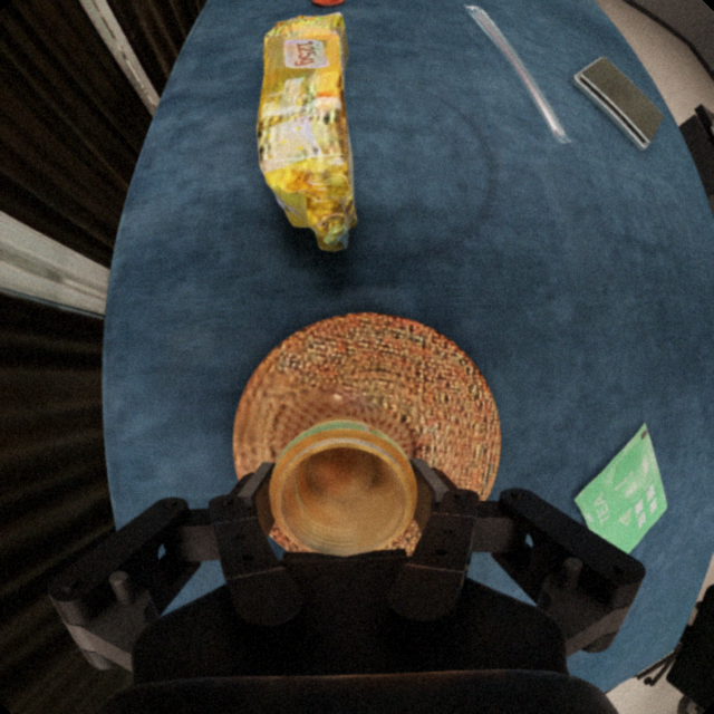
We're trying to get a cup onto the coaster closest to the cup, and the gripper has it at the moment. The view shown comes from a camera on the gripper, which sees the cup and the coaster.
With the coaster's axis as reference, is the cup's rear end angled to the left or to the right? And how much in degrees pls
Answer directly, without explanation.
left, 0.1°
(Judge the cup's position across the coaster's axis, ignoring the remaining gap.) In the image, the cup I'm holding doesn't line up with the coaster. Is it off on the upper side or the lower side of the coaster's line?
lower
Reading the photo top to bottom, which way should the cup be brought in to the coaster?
Toward the top
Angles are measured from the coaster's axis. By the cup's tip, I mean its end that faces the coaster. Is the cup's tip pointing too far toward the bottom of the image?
No
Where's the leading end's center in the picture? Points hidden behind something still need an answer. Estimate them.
[342, 460]
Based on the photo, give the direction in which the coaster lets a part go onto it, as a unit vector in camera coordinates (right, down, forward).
[-0.05, 0.07, 1.00]
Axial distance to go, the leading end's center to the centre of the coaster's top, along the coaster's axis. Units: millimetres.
Can't tell exactly from nearly end-on: about 0 to 18 mm. A side view would help.
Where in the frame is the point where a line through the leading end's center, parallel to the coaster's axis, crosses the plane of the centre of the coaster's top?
[342, 456]
